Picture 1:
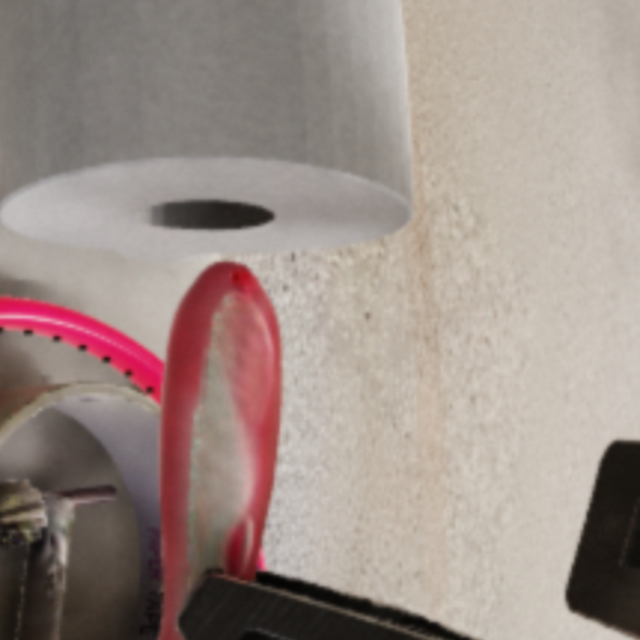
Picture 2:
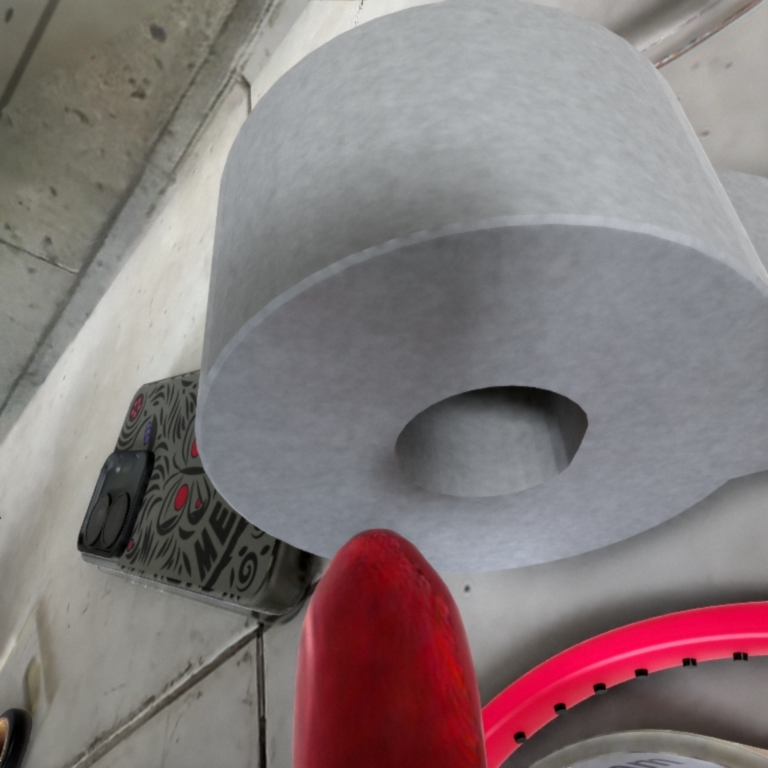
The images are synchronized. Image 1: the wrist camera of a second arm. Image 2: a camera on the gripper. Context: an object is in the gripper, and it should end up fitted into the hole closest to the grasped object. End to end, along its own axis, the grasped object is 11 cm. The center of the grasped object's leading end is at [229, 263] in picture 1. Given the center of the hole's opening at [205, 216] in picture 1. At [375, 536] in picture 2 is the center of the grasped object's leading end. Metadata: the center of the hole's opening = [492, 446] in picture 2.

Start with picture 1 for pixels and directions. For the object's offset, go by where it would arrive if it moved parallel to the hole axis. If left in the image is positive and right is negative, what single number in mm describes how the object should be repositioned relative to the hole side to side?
+4 mm
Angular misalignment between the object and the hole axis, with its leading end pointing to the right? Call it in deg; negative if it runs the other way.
4
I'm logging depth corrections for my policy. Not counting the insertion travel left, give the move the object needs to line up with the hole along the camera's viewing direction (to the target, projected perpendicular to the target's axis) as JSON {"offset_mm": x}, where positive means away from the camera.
{"offset_mm": 16}
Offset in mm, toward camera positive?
16 mm
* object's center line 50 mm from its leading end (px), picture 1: [211, 544]
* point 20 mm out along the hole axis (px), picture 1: [207, 317]
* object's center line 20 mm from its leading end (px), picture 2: [387, 708]
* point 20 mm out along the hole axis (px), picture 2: [517, 588]
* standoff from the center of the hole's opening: 12 mm
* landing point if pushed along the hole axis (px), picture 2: [370, 452]
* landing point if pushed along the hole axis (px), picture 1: [227, 196]
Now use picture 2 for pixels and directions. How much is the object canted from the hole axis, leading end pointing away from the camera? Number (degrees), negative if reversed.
-4
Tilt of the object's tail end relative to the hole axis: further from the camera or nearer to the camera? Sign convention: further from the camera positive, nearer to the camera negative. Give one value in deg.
4
